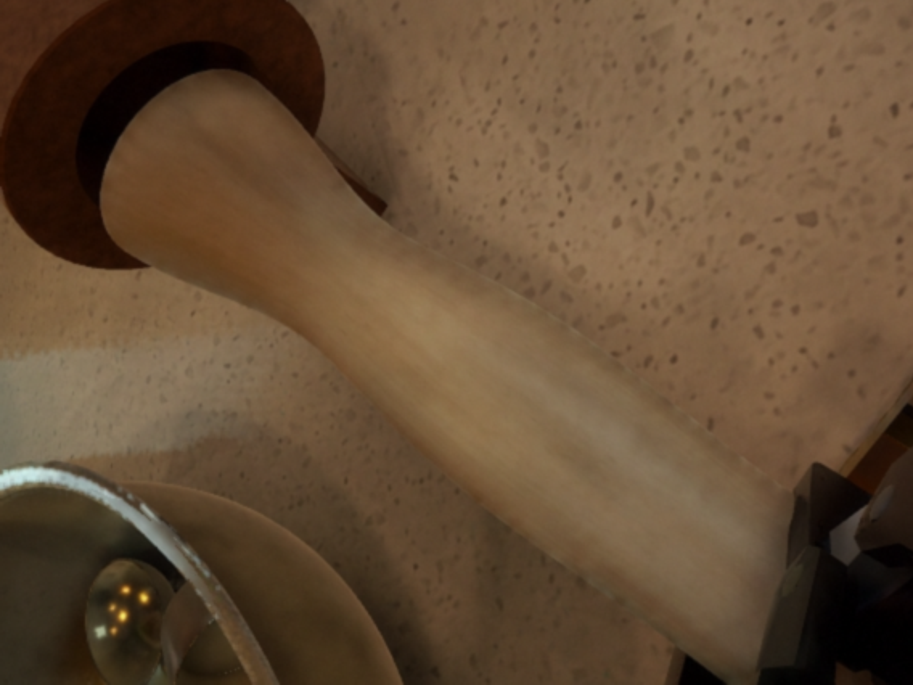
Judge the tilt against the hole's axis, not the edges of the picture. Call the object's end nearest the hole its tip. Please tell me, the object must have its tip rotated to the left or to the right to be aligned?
To the right.
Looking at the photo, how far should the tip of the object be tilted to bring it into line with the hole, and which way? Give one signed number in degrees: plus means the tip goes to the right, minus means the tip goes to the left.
10°
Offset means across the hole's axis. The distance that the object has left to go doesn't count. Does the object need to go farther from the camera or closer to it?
Farther from the camera, by 2 mm.
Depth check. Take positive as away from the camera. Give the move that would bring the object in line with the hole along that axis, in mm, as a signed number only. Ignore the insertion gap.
+2
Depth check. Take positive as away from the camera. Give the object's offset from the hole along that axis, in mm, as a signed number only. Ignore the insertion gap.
-2
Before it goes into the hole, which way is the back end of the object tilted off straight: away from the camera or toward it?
The back end is tilted 7° away from the camera.
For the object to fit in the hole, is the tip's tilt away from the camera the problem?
No
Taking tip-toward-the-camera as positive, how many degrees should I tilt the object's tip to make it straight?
-7 degrees
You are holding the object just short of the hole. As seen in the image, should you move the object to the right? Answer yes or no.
Yes
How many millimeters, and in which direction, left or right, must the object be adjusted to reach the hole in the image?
3 mm, right
